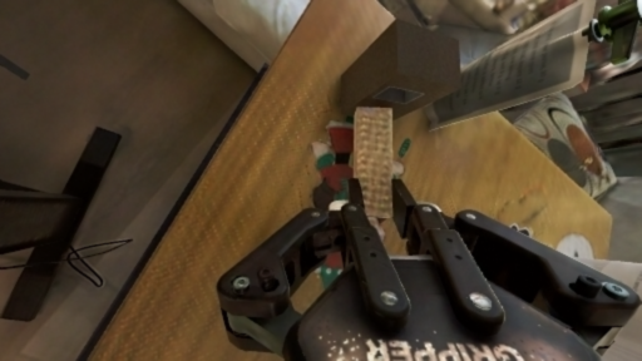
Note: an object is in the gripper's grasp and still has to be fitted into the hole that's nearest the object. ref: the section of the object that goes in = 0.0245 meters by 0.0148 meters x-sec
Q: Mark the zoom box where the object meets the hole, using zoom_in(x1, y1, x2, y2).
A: zoom_in(270, 30, 480, 240)
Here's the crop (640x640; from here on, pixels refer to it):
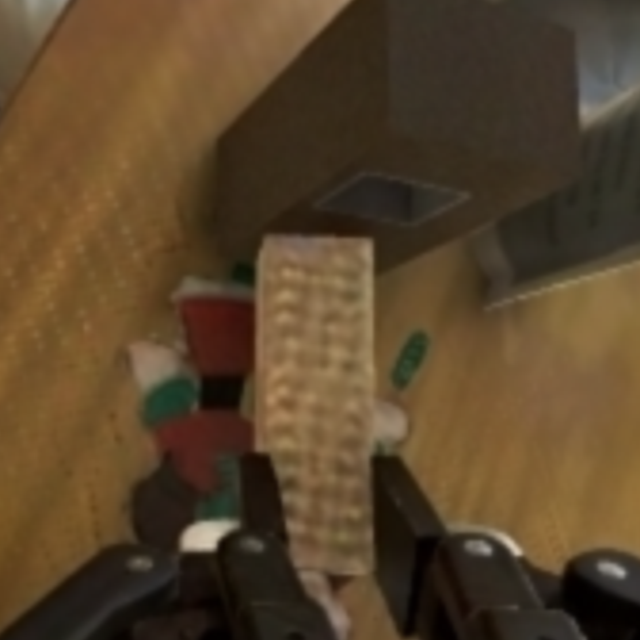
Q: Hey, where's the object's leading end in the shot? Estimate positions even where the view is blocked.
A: [311, 249]
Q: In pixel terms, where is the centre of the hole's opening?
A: [390, 200]
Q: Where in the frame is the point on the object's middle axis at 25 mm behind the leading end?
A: [312, 352]
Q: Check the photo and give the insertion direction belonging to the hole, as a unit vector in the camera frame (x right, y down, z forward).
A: [0.00, -1.00, 0.09]
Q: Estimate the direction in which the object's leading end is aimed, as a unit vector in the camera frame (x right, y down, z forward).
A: [0.03, -0.98, 0.17]
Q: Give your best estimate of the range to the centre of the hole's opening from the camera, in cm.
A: 18.6 cm
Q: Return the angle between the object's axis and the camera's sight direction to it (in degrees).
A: 65
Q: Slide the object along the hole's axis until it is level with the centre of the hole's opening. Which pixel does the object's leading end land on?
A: [311, 220]
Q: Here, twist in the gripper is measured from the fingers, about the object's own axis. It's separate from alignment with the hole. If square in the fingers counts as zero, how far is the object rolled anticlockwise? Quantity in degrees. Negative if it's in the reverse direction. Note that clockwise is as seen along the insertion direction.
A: -1
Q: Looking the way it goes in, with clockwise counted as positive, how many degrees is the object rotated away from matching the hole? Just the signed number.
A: -23
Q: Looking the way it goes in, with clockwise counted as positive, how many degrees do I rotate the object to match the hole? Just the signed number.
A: +23
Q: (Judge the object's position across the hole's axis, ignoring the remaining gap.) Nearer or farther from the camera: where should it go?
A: nearer
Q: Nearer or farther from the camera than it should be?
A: farther
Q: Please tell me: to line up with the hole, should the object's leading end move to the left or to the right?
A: Right
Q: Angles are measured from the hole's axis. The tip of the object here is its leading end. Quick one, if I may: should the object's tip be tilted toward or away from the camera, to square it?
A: Toward
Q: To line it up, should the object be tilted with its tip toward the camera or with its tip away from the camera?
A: Tilt it 5° with its tip toward the camera.
